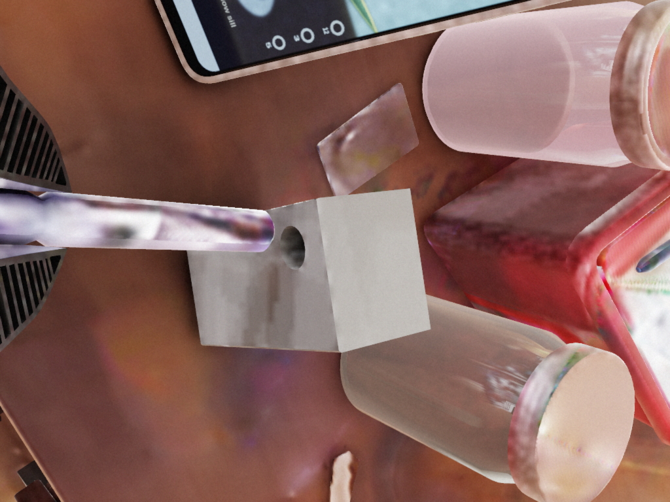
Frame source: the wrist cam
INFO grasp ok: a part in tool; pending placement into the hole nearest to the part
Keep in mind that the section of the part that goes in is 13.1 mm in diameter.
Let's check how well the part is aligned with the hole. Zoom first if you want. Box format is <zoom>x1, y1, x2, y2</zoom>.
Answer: <zoom>140, 50, 400, 310</zoom>
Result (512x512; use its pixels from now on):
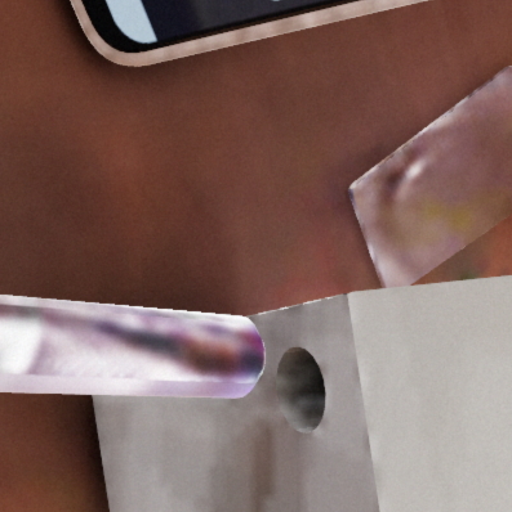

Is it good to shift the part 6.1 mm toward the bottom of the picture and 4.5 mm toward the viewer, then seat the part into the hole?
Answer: No. Swing the part's rear end 9 deg toward the bottom of the picture and 4 deg away from the viewer, pivoting on its leading end. Then make that move, and push it straight in.
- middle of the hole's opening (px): x=300, y=389
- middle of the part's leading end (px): x=250, y=357
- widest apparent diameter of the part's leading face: 69 px
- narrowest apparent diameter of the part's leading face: 41 px
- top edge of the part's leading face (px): x=250, y=323
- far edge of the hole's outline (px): x=276, y=392
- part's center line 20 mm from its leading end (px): x=141, y=351
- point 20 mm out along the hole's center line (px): x=190, y=406
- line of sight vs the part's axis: 54 deg
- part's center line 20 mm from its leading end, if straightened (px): x=138, y=372
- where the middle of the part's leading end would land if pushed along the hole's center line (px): x=279, y=354
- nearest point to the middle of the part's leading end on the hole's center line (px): x=271, y=394
